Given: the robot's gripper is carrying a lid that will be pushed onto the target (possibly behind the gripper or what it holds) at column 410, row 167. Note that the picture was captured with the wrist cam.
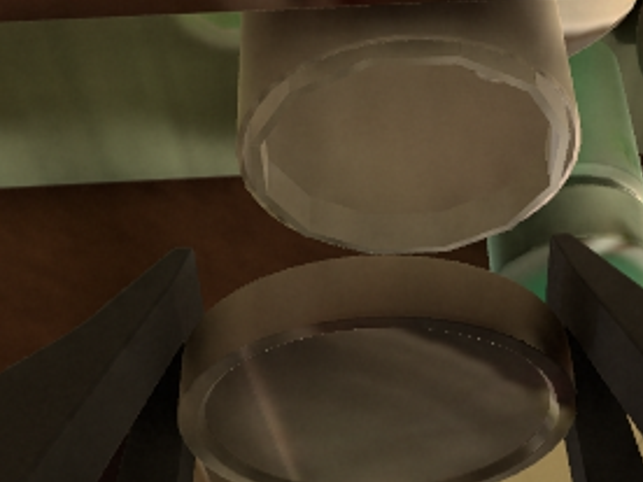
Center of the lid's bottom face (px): (377, 367)
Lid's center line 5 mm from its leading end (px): (379, 399)
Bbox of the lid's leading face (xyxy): [183, 253, 568, 454]
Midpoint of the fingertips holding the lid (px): (374, 274)
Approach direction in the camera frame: [-0.07, -0.83, 0.56]
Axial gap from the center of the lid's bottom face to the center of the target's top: 28 mm
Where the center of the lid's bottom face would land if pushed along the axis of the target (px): (369, 206)
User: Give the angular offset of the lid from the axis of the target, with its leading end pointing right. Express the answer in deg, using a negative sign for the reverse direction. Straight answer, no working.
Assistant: 0.5
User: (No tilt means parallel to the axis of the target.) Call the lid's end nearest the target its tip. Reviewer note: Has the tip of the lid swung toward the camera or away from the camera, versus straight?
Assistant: The tip has swung 3.0° away from the camera.
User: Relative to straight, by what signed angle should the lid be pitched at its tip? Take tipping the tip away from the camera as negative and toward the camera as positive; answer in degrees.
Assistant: +3.0°
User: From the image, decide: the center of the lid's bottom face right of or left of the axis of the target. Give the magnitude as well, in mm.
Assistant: Left, 6 mm
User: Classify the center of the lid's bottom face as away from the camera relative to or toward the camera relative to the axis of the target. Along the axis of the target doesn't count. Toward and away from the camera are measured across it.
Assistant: Away
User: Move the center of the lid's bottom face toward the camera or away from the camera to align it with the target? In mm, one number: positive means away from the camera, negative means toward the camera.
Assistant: -9
